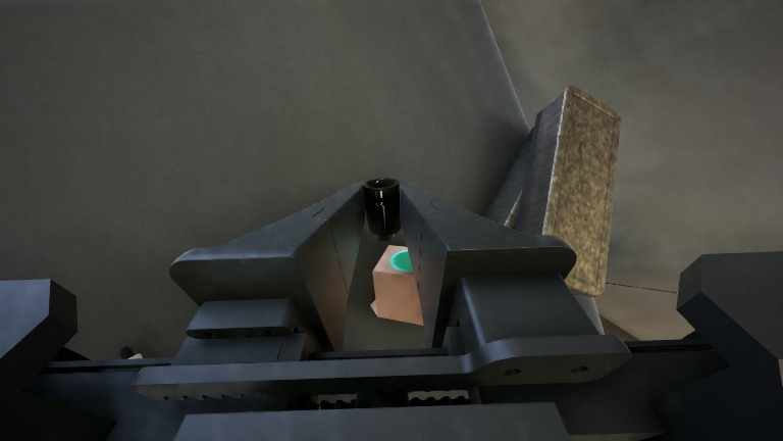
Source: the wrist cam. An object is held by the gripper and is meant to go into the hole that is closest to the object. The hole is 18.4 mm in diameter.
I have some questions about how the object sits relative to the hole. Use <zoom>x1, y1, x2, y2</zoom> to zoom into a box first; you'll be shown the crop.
<zoom>290, 160, 450, 320</zoom>
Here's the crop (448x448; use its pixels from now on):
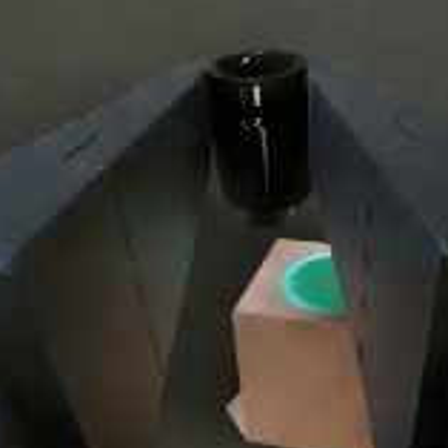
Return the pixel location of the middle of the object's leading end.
(268, 216)
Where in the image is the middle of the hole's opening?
(336, 280)
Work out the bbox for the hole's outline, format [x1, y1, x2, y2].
[290, 256, 382, 307]
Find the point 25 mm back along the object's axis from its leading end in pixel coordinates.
(258, 88)
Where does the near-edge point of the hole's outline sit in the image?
(340, 307)
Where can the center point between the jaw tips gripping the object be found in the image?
(263, 78)
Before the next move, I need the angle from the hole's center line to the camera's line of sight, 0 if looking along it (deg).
57 deg
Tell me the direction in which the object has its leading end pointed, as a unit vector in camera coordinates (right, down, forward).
[0.06, 0.90, 0.42]
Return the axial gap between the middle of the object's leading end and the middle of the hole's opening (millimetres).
16.8 mm
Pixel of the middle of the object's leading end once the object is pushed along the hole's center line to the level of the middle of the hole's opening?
(275, 291)
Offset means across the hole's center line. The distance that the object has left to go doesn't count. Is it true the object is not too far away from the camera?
Yes
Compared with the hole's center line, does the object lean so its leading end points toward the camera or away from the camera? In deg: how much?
away, 1 deg
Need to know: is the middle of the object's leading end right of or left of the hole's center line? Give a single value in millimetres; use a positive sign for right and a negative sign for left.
-12.2
